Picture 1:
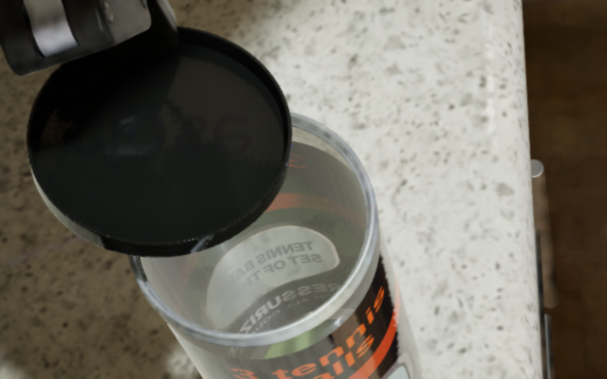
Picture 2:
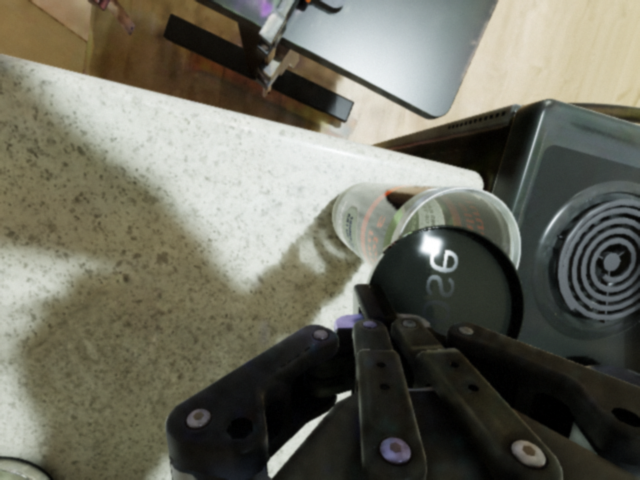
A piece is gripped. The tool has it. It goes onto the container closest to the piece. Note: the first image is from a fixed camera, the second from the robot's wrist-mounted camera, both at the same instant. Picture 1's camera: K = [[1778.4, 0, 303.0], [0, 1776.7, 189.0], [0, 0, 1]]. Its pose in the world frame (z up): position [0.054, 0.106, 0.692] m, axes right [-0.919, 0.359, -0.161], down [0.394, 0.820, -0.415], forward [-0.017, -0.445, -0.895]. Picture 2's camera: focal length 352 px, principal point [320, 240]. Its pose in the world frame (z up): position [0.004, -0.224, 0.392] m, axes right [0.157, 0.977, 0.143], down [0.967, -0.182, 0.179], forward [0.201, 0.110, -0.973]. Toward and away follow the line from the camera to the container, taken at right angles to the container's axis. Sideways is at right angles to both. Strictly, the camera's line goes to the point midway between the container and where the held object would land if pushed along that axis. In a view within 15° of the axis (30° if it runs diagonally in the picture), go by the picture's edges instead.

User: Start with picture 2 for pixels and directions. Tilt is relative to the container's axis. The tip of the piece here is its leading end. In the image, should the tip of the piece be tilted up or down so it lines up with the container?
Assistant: up
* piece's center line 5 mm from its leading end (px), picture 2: [444, 305]
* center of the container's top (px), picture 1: [248, 219]
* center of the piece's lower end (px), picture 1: [160, 145]
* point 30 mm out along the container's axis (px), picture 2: [492, 270]
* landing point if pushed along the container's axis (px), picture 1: [176, 175]
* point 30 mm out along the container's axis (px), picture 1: [228, 176]
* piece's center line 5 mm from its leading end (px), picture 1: [160, 136]

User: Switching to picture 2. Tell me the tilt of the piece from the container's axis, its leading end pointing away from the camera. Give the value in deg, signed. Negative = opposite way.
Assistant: 10

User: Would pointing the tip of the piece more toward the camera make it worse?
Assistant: No
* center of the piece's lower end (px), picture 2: [440, 303]
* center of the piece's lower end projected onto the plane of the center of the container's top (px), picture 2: [422, 290]
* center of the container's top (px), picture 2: [459, 256]

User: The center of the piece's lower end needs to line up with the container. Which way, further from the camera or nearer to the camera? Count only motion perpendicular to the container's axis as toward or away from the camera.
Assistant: further

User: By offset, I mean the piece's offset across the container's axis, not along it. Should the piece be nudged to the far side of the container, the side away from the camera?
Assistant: Yes
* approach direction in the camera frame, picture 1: [0.16, 0.42, 0.90]
